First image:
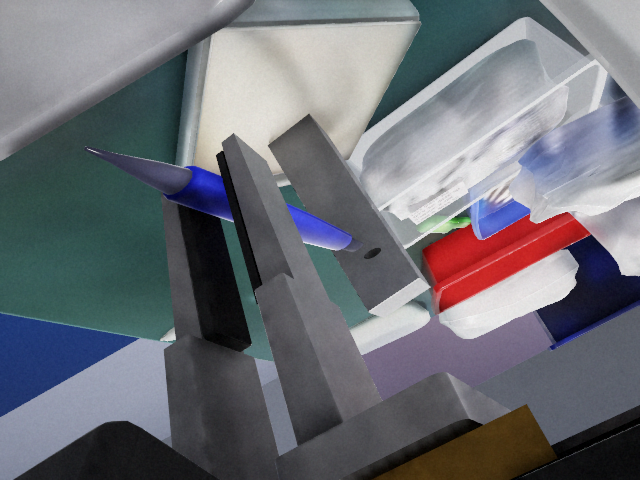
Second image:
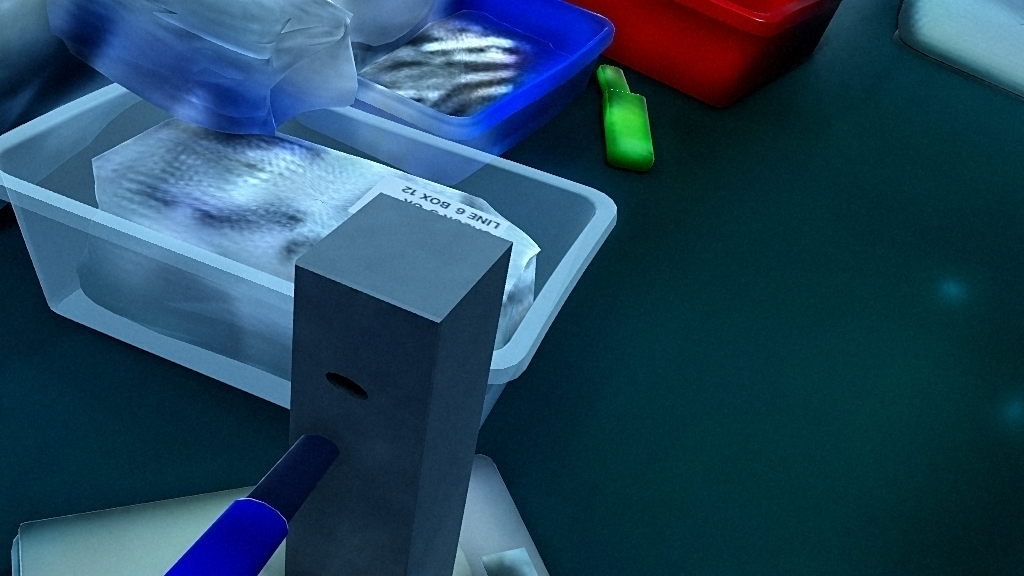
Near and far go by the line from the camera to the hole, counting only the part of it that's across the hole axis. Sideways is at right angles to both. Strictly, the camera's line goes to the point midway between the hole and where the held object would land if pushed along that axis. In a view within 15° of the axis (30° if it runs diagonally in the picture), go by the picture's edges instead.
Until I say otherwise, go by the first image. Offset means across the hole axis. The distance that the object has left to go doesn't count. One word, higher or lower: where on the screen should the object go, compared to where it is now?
lower

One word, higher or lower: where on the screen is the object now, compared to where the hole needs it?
higher

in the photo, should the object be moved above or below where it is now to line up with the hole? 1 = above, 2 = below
2

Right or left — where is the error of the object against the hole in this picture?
Left

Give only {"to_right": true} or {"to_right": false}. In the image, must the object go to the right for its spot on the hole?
{"to_right": true}

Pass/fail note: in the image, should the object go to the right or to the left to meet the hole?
To the right

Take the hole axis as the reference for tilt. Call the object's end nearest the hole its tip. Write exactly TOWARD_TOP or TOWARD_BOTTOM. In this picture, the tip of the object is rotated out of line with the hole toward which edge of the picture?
TOWARD_TOP

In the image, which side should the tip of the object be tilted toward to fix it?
Left

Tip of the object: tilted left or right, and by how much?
Right by 1.8°
